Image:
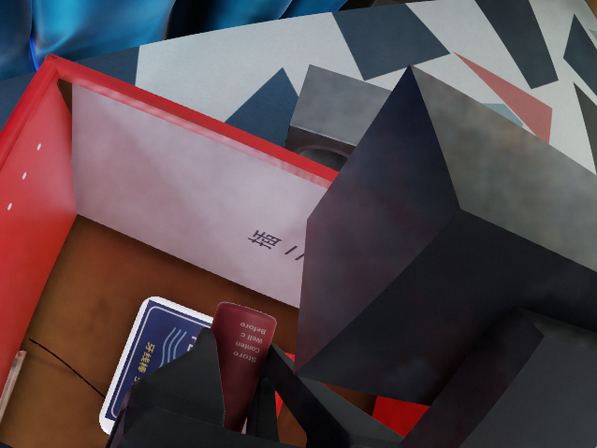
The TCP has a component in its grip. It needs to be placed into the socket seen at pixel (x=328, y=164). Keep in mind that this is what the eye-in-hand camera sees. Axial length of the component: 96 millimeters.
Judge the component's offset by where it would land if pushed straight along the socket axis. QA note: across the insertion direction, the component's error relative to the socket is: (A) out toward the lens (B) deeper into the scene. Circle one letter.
A

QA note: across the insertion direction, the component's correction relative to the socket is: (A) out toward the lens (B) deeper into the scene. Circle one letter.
B

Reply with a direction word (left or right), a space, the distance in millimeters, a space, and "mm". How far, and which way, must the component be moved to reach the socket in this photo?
right 13.6 mm

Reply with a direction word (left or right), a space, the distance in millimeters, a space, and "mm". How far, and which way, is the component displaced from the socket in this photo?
left 13.6 mm
